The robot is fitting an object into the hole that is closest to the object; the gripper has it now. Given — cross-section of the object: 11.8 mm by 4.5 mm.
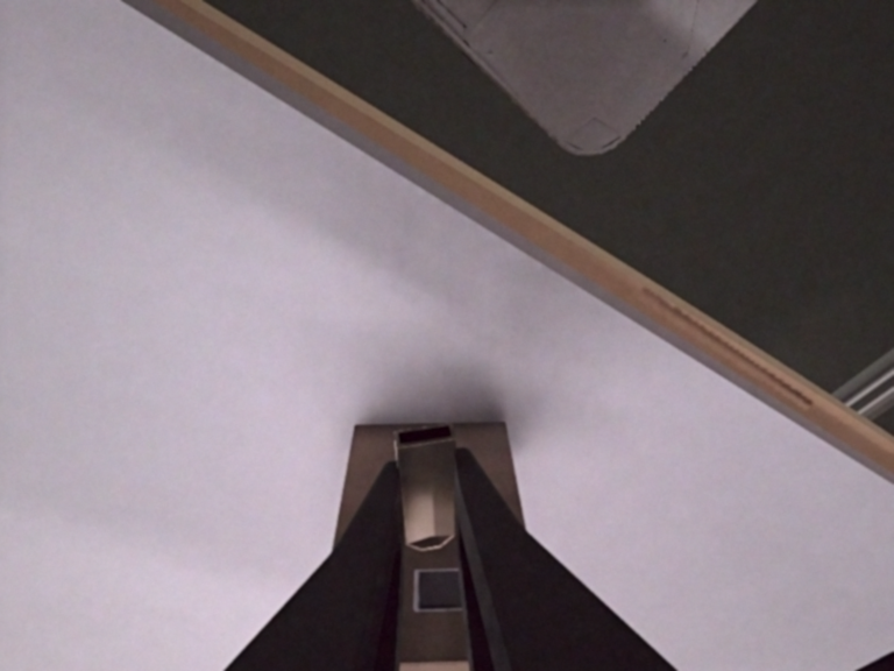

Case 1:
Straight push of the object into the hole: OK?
Not yet. Tilt the object's tail end 5° to the far side, pivoting on its leading end. Turn it 9° clockwise, as seen from its tail end. Move the object 5.4 mm right. Then push it straight in.

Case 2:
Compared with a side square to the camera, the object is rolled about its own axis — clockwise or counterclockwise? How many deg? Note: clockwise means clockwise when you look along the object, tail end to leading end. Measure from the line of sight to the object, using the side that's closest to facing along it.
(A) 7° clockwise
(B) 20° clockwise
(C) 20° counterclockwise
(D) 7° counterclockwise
D

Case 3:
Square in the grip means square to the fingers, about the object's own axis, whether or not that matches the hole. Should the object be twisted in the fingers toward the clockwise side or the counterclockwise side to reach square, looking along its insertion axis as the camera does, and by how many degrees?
the clockwise side, 8 degrees

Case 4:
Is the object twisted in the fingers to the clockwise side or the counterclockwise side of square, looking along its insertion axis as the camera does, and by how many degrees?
the counterclockwise side, 8 degrees
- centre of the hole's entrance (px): [451, 589]
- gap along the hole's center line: 19.6 mm
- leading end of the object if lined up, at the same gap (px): [452, 540]
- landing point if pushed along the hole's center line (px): [430, 589]
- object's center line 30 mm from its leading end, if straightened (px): [427, 449]
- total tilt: 5°
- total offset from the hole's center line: 5.4 mm
